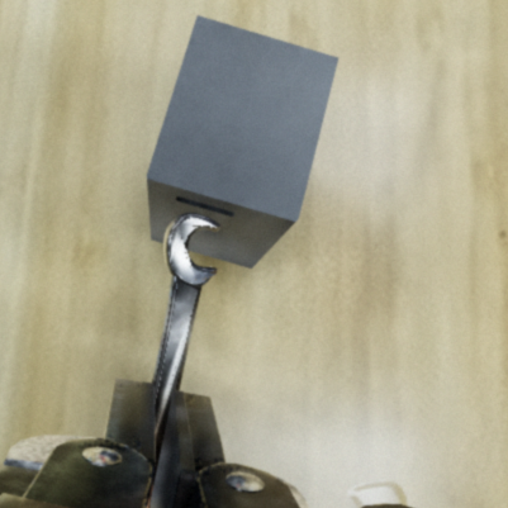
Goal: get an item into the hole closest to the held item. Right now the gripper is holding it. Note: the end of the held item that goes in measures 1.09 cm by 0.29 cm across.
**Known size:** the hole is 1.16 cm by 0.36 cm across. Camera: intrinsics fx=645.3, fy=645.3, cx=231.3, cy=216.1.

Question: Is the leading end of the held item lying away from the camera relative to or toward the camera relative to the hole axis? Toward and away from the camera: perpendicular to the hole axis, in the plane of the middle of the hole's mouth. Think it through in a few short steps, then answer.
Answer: Leading end at (200, 214), hole at (205, 206)
Gap along the axis ≈ 2.5 mm
Pushed straight in, it lands at (204, 201)
Its miss has a component of 4.8 px toward the camera
Scale that way ≈ 1.34 px/mm
Offset = 4.8 / 1.34 = 3.6 mm
Final answer: toward
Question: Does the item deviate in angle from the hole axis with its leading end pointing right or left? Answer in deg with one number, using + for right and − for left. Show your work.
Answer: Leading end at (200, 214)
30 mm back along its center line: (167, 372)
If it were straight, that would be at (153, 376)
The difference has a component of 12.3 px right
At about 5.6 px/mm, that's 12.3 / 5.6 = 2.2 mm
Its rear end leans asin(2.2 / 30) = 4° that way, so its leading end points left
Final answer: -4
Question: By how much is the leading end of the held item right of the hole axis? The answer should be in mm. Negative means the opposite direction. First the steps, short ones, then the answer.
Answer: Leading end at (200, 214), hole at (205, 206)
Gap along the axis ≈ 2.5 mm
Pushed straight in, it lands at (204, 201)
Its miss has a component of 2.3 px left
Scale that way ≈ 5.33 px/mm
Offset = 2.3 / 5.33 = 0.4 mm
Final answer: -0.4
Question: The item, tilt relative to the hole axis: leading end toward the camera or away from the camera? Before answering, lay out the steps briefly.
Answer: If it were straight, the item would be seen about 76° from end-on
It's seen about 91° from end-on
Its rear end leans 91 - 76 = 15° away from the camera, so its leading end points toward the camera
Final answer: toward
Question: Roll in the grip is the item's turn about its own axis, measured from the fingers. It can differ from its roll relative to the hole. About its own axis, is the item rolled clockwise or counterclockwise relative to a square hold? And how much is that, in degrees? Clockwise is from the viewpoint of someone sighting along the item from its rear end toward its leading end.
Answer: clockwise, 12°
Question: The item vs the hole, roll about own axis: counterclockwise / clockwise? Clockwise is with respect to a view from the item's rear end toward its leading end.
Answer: clockwise
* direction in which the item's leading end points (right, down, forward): [0.21, -0.98, -0.01]
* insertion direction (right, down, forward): [0.26, -0.93, 0.25]
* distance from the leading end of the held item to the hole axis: 3.6 mm
